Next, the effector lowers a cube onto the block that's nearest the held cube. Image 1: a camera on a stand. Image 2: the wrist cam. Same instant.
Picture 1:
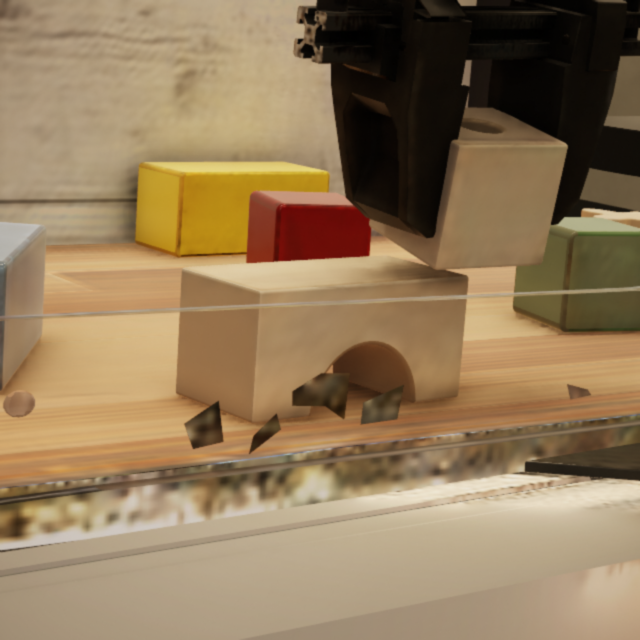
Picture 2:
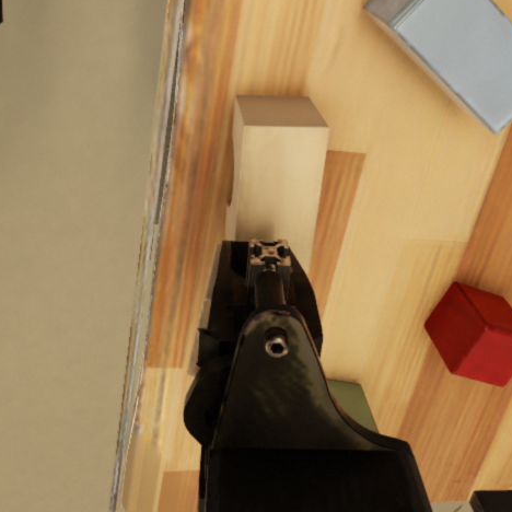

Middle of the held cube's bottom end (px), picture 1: (454,246)
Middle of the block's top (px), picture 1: (328,271)
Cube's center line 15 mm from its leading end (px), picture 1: (466,184)
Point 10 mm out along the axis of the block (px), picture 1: (331,226)
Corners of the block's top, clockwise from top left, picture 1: (179,266), (387,254), (472,275), (260,290)
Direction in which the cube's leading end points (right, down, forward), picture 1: [-0.15, 0.92, 0.35]
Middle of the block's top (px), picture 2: (278,205)
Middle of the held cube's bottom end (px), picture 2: (247,286)
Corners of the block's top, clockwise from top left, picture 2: (243,125), (331,127), (309,275), (230,277)
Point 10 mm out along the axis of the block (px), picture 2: (284,222)
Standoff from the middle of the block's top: 6 mm
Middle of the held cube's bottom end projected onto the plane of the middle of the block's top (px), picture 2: (245,274)
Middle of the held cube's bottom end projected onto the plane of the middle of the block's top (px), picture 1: (452,271)
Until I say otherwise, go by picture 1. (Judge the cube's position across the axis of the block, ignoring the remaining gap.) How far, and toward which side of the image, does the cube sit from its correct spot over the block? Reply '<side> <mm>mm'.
right 28mm
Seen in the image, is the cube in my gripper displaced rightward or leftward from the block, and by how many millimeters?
Rightward, 28 mm
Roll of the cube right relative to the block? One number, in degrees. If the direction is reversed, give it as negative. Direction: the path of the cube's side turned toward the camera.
-8
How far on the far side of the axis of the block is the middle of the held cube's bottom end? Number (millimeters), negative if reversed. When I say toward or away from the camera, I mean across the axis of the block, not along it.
13
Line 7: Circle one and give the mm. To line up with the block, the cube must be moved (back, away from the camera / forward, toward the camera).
Forward, toward the camera, 13 mm
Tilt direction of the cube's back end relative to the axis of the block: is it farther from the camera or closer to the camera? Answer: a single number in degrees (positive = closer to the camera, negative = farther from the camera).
10
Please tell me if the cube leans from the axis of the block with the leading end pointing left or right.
Left
